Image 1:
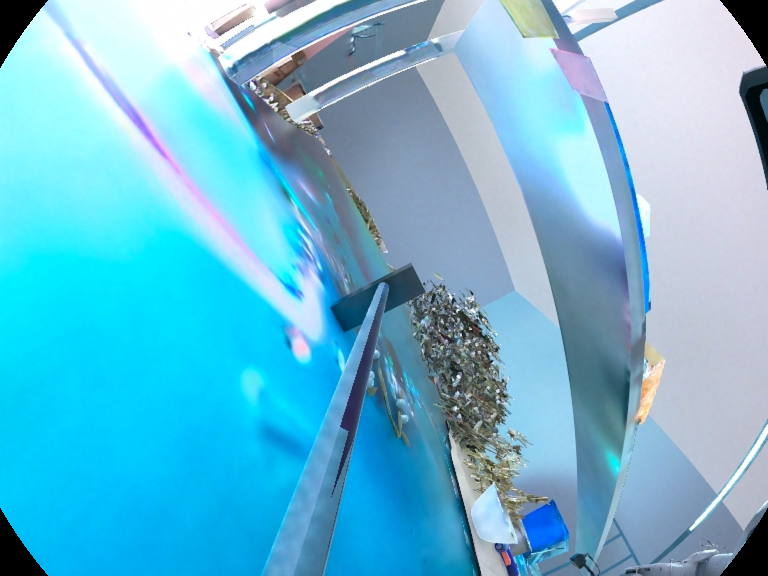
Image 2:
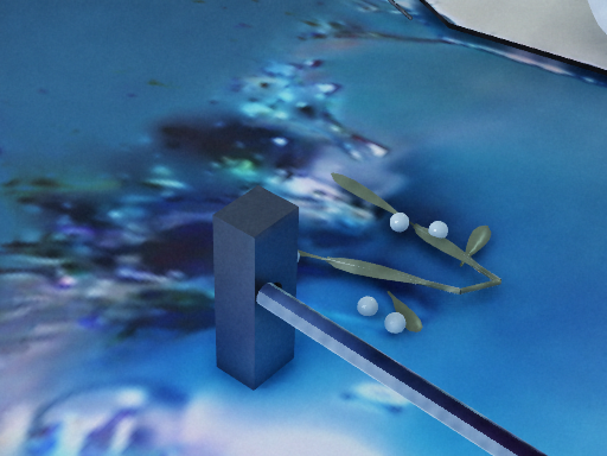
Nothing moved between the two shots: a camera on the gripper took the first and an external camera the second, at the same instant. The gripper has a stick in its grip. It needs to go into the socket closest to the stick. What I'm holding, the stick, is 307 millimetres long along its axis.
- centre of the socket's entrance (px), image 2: (272, 295)
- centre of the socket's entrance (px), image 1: (381, 295)
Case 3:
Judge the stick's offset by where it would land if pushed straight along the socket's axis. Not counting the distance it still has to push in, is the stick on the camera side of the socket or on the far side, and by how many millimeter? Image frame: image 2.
On the camera side, 7.7 mm.
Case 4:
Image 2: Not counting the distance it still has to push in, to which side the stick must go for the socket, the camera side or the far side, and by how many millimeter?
To the far side, 7.7 mm.
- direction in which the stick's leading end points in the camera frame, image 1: [0.07, -0.22, 0.97]
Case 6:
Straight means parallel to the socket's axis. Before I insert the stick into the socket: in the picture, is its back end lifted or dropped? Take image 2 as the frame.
Dropped
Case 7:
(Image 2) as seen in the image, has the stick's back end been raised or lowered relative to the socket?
it's been lowered.
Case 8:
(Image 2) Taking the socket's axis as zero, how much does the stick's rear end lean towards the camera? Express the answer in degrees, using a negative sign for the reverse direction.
-1
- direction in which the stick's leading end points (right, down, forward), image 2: [-0.76, -0.44, 0.47]
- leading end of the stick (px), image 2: (264, 293)
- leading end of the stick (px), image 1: (383, 287)
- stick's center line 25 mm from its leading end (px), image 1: (381, 294)
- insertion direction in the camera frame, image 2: [-0.77, -0.41, 0.49]
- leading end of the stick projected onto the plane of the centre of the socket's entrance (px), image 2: (263, 292)
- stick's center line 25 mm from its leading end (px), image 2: (309, 321)
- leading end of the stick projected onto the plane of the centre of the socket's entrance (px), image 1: (383, 287)
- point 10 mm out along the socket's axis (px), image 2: (290, 305)
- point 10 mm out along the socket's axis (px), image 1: (381, 297)
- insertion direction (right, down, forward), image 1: [0.03, -0.21, 0.98]
